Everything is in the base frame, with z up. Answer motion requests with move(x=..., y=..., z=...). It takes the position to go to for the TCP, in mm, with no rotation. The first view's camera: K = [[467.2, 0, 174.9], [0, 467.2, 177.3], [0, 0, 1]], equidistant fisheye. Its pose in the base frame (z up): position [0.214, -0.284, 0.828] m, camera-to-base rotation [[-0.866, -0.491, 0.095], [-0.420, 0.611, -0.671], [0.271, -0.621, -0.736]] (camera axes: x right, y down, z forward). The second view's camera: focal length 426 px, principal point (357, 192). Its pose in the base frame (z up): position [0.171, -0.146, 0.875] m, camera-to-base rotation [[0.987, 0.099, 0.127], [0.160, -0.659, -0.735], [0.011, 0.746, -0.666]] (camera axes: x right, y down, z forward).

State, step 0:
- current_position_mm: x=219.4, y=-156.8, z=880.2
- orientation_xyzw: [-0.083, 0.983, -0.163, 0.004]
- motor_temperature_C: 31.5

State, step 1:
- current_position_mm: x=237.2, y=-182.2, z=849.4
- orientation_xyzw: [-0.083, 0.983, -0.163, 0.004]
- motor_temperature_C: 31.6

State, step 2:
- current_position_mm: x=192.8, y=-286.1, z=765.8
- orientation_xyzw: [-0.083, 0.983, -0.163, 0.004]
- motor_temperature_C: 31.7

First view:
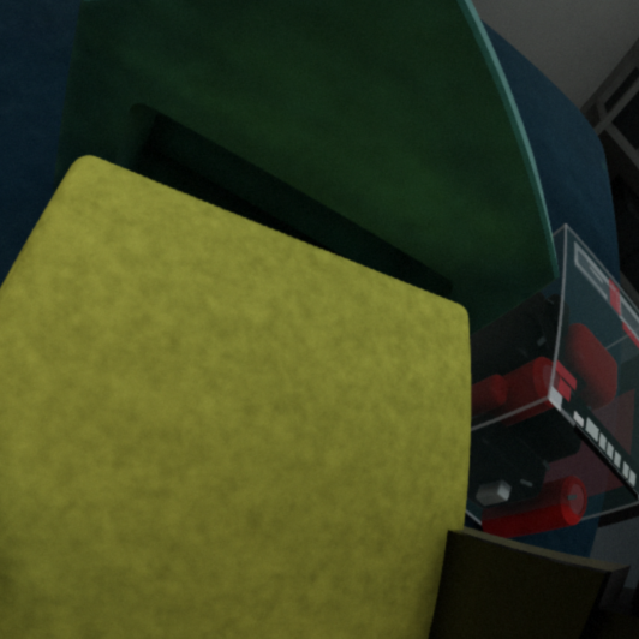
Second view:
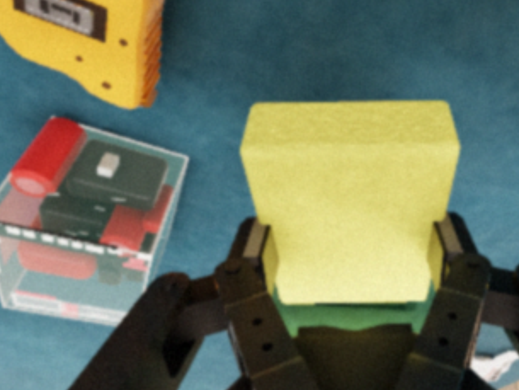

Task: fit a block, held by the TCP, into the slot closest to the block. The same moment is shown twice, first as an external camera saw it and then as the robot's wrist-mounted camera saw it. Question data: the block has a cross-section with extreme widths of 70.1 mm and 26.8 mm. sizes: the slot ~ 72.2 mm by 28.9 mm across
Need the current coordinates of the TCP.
x=192.8, y=-286.1, z=765.8
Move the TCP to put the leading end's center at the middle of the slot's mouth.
move(x=192.5, y=-300.0, z=758.8)
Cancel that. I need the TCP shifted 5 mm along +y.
move(x=192.8, y=-281.1, z=765.8)
